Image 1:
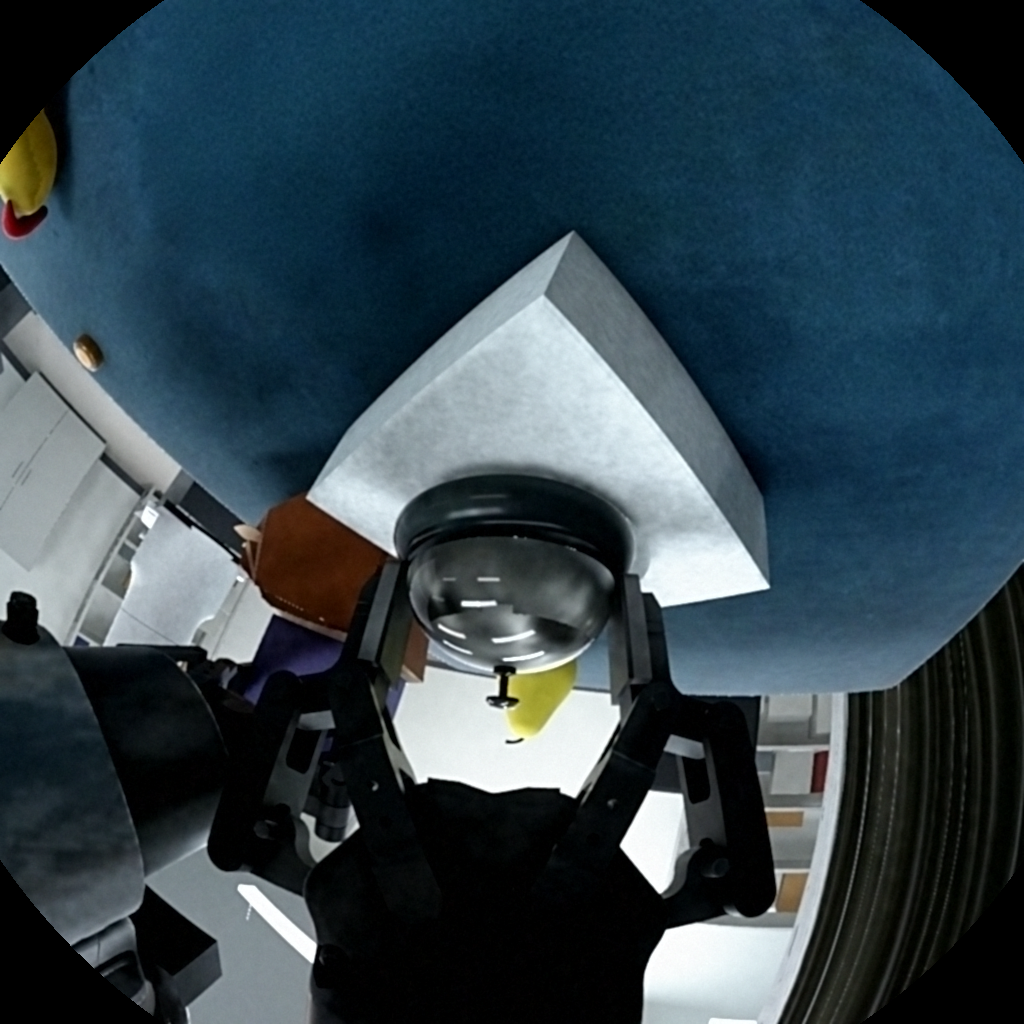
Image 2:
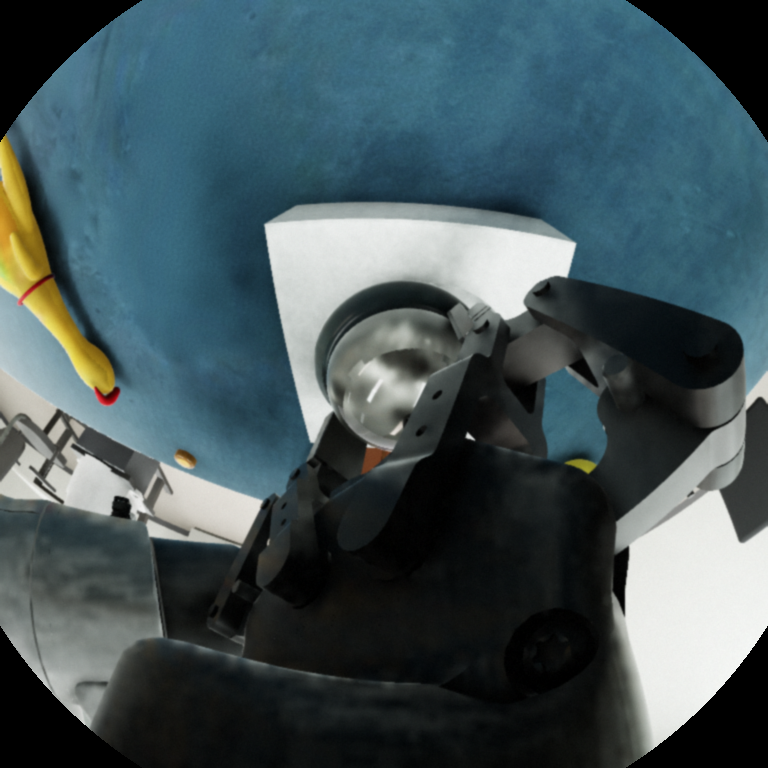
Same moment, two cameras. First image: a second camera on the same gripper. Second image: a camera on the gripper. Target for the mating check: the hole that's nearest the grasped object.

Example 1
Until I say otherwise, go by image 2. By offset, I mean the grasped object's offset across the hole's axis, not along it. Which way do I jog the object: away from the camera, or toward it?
away
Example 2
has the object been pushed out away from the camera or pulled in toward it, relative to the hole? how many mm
pulled in toward the camera, 4 mm
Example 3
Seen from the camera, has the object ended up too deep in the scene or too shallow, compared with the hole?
Too shallow
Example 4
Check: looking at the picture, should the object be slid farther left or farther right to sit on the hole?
Farther right
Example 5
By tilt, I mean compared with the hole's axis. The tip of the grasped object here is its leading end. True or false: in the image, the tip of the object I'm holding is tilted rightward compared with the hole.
False
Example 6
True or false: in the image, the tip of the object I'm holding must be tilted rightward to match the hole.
True
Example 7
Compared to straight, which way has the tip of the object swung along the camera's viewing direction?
Away from the camera
